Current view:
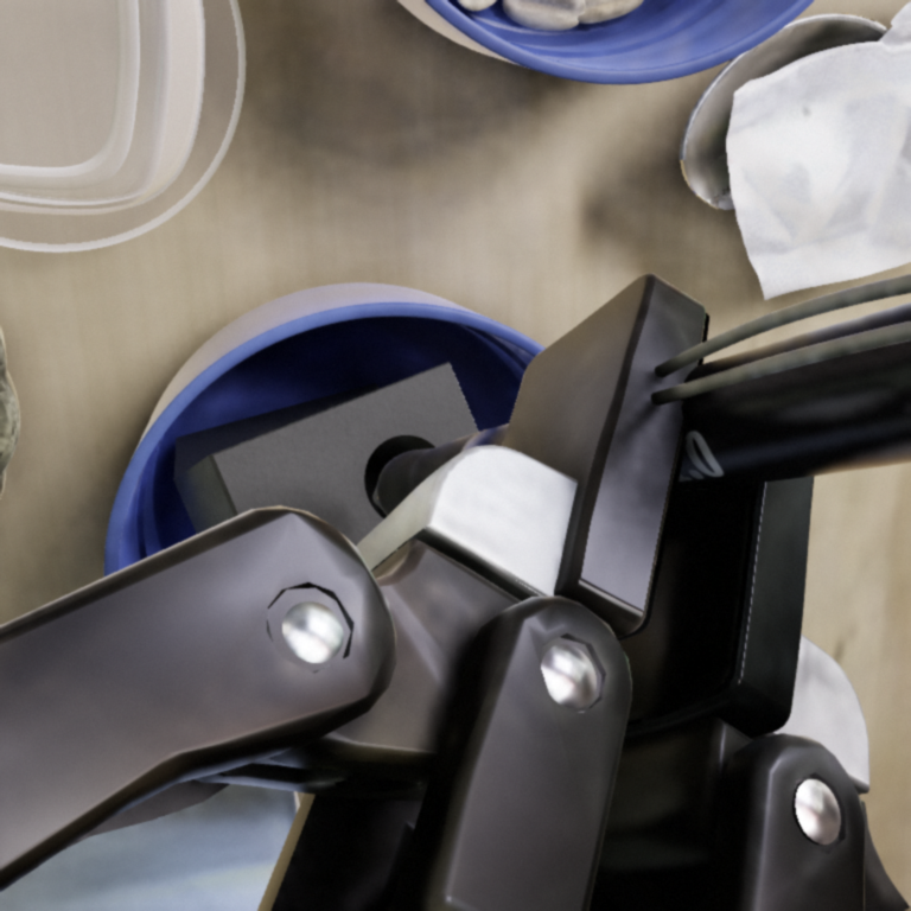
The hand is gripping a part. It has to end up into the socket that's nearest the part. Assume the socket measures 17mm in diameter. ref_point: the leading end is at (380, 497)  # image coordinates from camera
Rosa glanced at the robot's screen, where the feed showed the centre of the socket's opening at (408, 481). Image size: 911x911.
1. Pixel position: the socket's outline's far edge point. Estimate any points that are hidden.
(449, 468)
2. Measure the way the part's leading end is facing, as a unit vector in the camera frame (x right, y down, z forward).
[-0.39, 0.11, 0.91]
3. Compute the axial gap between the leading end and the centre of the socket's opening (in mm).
10.5
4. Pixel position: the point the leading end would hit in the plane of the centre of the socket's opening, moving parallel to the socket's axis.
(360, 503)
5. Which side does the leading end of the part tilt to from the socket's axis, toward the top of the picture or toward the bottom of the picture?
up
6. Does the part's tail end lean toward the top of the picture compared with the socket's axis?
no
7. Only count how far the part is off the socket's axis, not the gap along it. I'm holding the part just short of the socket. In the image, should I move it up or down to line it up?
up
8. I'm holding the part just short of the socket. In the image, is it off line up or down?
down
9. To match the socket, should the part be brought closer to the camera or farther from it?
Farther
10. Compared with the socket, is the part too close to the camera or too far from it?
Too close
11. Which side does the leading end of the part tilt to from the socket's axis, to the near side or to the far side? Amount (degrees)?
1 deg to the far side
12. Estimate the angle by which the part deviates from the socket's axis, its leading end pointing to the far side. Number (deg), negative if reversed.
1
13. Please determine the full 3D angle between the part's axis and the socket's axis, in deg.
2
